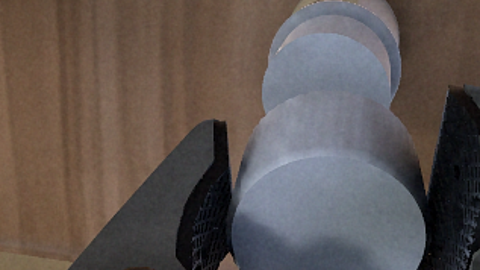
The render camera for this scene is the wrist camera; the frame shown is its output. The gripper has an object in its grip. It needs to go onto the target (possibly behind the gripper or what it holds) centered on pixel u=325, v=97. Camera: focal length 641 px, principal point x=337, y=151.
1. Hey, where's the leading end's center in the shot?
x=330, y=171
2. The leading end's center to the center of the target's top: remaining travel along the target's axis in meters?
0.0297 m
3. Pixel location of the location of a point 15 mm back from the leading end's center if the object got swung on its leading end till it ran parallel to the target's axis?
x=324, y=204
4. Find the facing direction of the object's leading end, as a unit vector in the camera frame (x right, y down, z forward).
[0.01, -0.48, 0.88]
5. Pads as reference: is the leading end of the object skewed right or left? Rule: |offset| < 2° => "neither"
neither
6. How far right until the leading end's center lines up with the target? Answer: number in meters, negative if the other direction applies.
-0.0050
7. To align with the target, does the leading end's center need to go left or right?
Left
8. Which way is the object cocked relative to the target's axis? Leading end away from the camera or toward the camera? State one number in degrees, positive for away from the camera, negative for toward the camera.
-5.1
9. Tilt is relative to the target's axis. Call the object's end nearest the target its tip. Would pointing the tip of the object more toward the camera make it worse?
Yes
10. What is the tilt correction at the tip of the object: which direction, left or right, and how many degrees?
Right, 5.1°
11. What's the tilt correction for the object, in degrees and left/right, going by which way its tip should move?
5.1° right
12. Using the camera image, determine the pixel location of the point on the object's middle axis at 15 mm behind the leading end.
x=329, y=211
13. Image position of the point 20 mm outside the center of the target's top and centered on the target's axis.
x=317, y=125
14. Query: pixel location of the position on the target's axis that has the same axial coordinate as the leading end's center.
x=312, y=142
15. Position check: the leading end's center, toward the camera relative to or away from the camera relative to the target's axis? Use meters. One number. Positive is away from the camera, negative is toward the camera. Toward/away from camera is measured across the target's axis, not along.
0.0054
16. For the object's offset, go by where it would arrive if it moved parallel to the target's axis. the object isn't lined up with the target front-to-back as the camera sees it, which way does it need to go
forward, toward the camera
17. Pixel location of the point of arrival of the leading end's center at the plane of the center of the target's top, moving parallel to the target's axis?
x=340, y=121
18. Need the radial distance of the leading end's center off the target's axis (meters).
0.0074
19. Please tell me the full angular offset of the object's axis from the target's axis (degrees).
7.2
